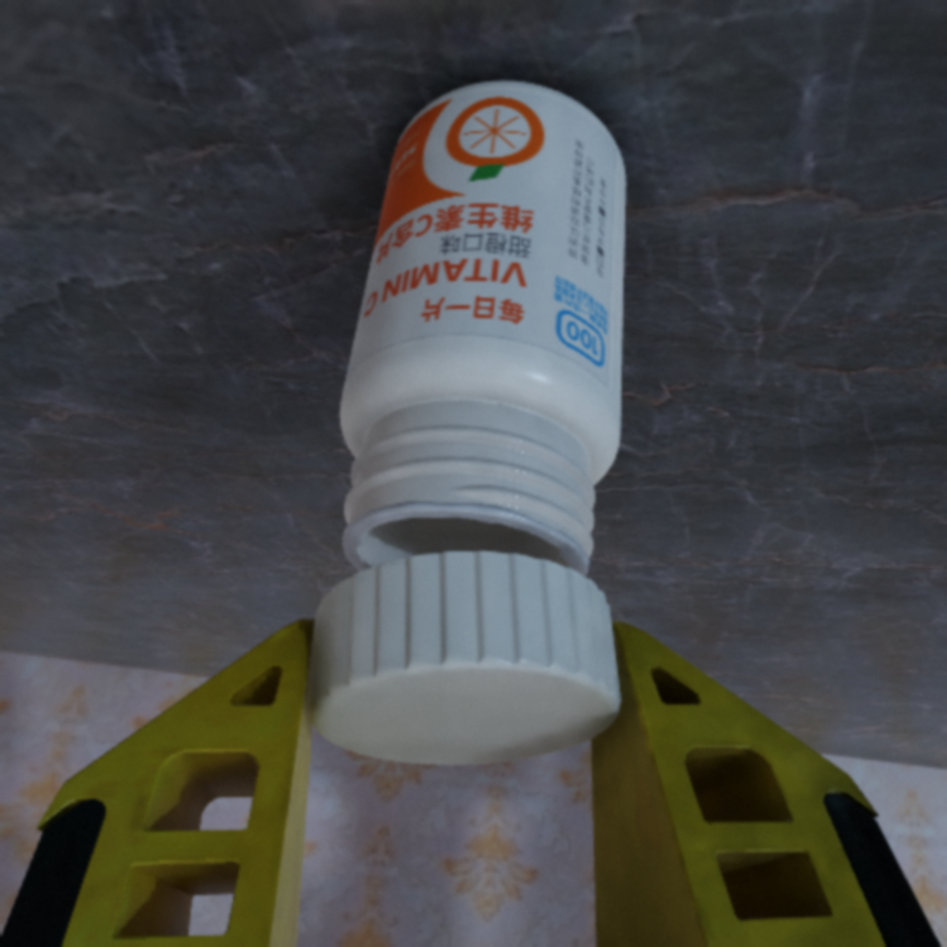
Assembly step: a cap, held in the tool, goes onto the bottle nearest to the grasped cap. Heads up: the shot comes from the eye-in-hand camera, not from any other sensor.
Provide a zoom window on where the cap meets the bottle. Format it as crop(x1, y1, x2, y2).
crop(280, 350, 740, 810)
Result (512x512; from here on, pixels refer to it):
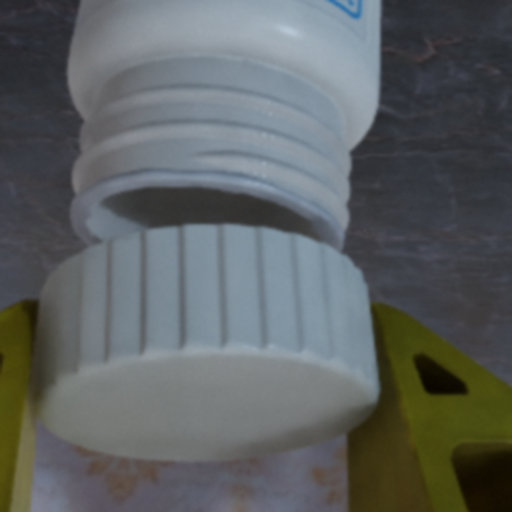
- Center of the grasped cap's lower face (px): (204, 302)
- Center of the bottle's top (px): (205, 238)
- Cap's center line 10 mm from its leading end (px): (206, 377)
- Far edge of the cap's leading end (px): (199, 361)
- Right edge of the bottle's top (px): (343, 254)
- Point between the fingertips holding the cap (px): (202, 312)
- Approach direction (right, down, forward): [0.10, -0.88, 0.47]
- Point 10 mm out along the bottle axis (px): (196, 312)
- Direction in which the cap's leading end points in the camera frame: [-0.03, -0.83, 0.56]
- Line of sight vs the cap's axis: 66 degrees
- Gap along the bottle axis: 7.7 mm
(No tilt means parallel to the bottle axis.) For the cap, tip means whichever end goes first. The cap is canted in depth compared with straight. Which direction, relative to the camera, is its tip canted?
Away from the camera
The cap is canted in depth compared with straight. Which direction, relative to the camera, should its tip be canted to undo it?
Toward the camera
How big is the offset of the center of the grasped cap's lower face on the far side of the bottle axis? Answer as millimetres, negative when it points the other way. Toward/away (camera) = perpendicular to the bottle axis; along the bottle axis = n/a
2.7
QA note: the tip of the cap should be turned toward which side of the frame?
Right
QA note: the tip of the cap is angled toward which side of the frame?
Left
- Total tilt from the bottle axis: 10 degrees
